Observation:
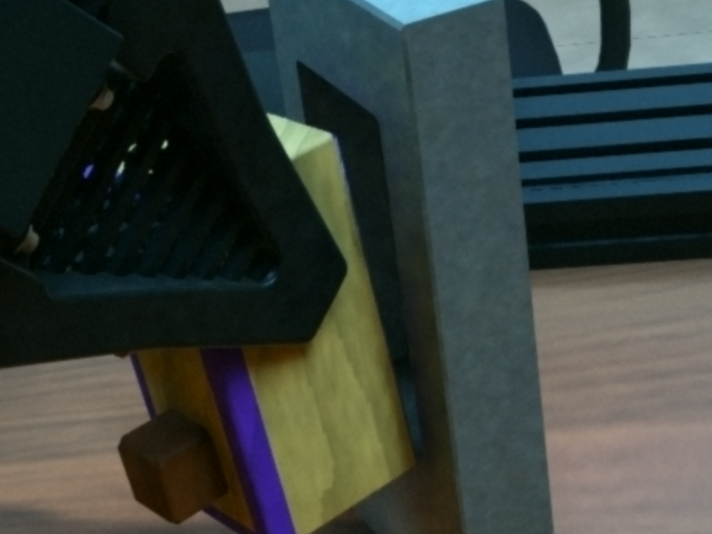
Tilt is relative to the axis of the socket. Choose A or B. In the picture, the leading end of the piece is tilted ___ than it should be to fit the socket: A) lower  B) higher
B
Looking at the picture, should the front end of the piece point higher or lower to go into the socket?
lower
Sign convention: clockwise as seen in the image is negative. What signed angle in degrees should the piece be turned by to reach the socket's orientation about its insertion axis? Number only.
-3
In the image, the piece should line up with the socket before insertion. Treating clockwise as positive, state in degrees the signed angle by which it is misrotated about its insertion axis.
-3°
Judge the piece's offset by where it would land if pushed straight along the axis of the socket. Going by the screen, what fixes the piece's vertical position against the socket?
Bring it higher
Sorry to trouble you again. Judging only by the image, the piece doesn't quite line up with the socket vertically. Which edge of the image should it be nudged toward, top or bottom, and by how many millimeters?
Top, 1.5 mm
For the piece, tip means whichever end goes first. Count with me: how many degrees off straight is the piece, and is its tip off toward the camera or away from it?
10 degrees, away from the camera.
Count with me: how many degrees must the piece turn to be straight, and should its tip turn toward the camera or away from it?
10 degrees, toward the camera.
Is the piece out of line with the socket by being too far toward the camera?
Yes
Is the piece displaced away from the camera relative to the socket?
No
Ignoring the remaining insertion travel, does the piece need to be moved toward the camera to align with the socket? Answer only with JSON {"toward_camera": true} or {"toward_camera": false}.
{"toward_camera": false}
